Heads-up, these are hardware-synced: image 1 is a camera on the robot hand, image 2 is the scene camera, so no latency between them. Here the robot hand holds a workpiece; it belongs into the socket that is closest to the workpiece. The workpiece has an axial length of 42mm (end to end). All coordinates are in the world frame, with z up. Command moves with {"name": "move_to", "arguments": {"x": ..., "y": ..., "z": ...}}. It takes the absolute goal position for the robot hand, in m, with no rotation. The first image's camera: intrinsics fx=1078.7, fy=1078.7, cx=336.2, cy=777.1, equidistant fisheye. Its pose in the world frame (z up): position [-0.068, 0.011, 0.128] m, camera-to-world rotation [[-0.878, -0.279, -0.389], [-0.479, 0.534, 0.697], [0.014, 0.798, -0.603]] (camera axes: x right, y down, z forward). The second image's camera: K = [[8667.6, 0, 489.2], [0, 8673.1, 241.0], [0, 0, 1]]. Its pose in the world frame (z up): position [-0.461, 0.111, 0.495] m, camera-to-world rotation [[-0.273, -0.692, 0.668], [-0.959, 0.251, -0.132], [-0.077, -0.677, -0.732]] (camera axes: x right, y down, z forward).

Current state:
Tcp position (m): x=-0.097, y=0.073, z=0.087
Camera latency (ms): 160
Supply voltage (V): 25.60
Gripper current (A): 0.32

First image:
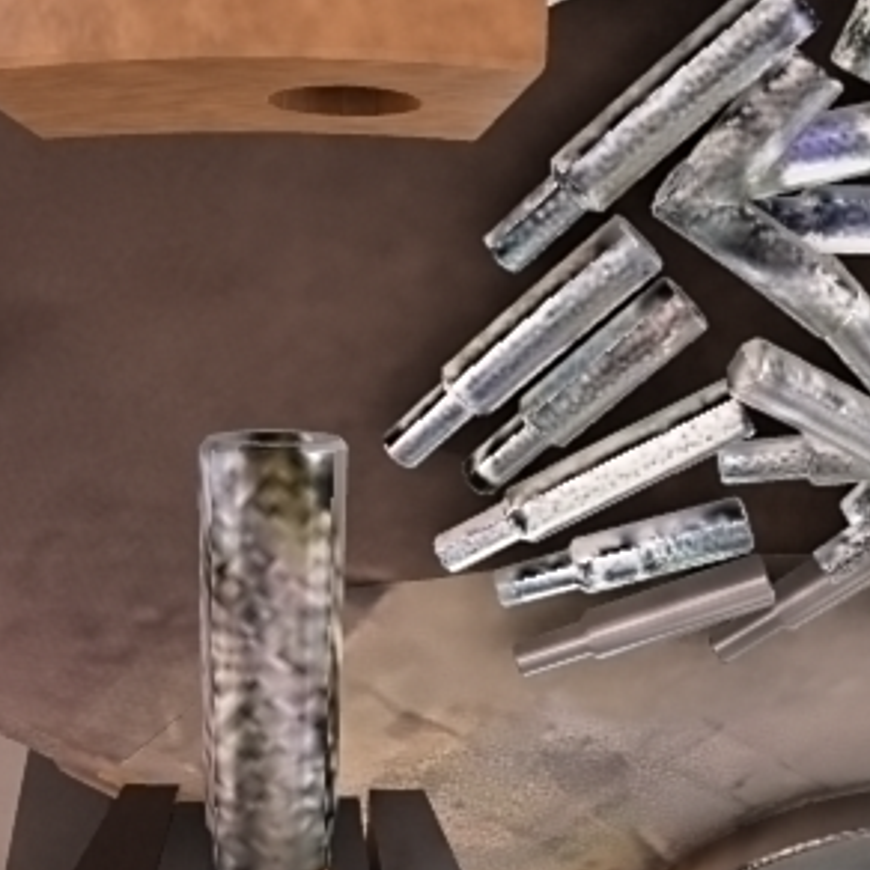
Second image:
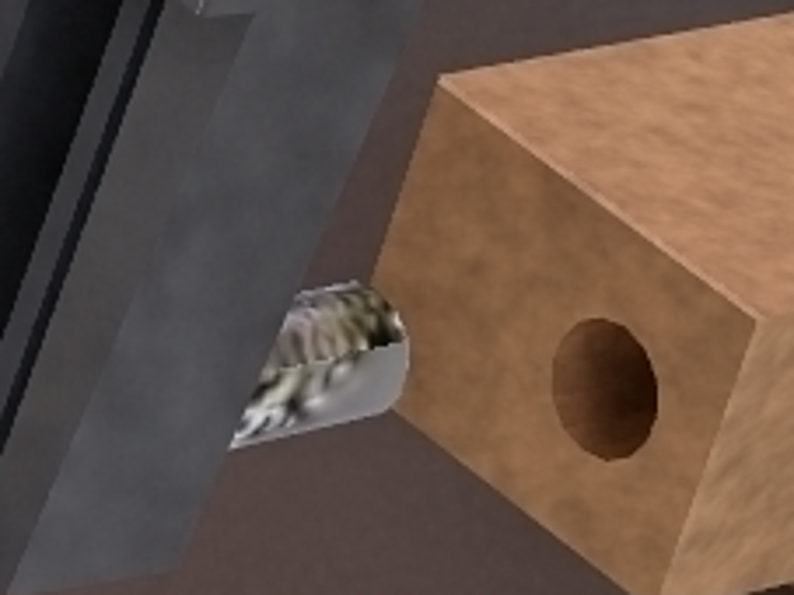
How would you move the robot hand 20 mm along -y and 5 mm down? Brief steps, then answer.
Now at x=-0.097, y=0.073, z=0.087
Move by x=0.000, y=-0.020, z=-0.005
x: -0.097 + 0.000 = -0.097
y: 0.073 - 0.020 = 0.053
z: 0.087 - 0.005 = 0.082
Answer: {"name": "move_to", "arguments": {"x": -0.097, "y": 0.053, "z": 0.082}}
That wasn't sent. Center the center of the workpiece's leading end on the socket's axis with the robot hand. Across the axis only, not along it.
{"name": "move_to", "arguments": {"x": -0.101, "y": 0.073, "z": 0.083}}
